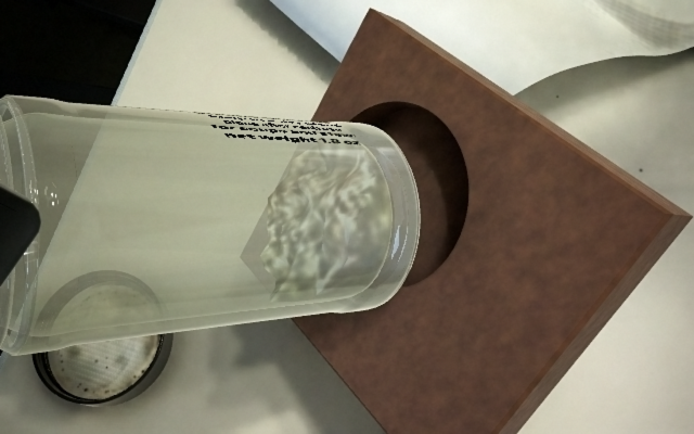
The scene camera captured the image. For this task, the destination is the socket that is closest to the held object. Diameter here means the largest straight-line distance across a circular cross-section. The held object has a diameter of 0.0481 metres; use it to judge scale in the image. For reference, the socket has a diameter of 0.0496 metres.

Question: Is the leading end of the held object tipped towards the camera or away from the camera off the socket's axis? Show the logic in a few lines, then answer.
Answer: Leading end at (360, 216)
50 mm back along its center line: (177, 221)
If it were straight, that would be at (206, 209)
The difference has a component of 33.5 px away from the camera
At about 2.93 px/mm, that's 33.5 / 2.93 = 11.4 mm
Its rear end leans asin(11.4 / 50) = 13° that way, so its leading end points towards the camera
=> Towards

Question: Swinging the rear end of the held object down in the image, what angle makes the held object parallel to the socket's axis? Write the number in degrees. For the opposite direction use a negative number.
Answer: -4

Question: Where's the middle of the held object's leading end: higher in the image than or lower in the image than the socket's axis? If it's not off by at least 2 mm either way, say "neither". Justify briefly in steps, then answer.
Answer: Leading end at (360, 216), socket at (386, 195)
Gap along the axis ≈ 6.3 mm
Pushed straight in, it lands at (375, 217)
Its miss has a component of 22.9 px down in the image
Scale that way ≈ 3.76 px/mm
Offset = 22.9 / 3.76 = 6.1 mm
=> Lower

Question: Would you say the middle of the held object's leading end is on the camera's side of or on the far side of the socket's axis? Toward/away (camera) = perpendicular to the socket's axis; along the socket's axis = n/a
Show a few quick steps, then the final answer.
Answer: Leading end at (360, 216), socket at (386, 195)
Gap along the axis ≈ 6.3 mm
Pushed straight in, it lands at (375, 217)
Its miss has a component of 9.1 px away from the camera
Scale that way ≈ 2.99 px/mm
Offset = 9.1 / 2.99 = 3.0 mm
=> Far side
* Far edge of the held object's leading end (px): (310, 210)
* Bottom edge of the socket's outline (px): (379, 288)
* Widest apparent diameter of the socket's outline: 188 px
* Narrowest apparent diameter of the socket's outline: 150 px
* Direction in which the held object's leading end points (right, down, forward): [0.81, -0.02, 0.59]
